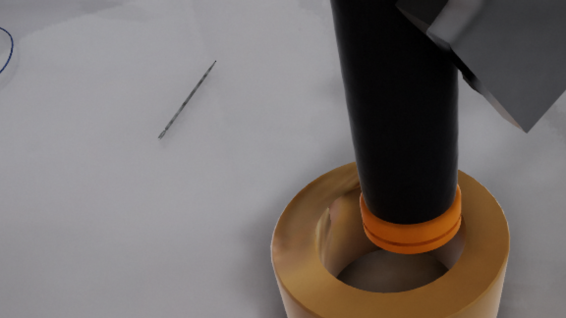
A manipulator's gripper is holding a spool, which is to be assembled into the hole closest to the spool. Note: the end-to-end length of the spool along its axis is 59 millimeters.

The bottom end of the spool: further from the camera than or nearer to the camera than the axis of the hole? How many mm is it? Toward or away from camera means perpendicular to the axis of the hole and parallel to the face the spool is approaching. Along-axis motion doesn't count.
0 mm
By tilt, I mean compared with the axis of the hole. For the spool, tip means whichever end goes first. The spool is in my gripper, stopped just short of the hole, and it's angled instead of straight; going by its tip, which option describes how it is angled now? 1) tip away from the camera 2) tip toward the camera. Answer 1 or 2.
2
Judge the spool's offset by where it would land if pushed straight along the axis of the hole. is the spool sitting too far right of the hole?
yes
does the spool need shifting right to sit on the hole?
no
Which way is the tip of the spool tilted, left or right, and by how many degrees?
Right, 4 degrees
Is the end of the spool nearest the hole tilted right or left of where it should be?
right
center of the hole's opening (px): (391, 232)
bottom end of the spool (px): (412, 221)
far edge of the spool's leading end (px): (411, 190)
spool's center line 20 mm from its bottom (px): (404, 125)
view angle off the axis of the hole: 43°
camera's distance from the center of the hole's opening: 10.9 cm
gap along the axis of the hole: 3 mm
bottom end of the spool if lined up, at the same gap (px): (390, 222)
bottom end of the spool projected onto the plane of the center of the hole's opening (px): (411, 231)
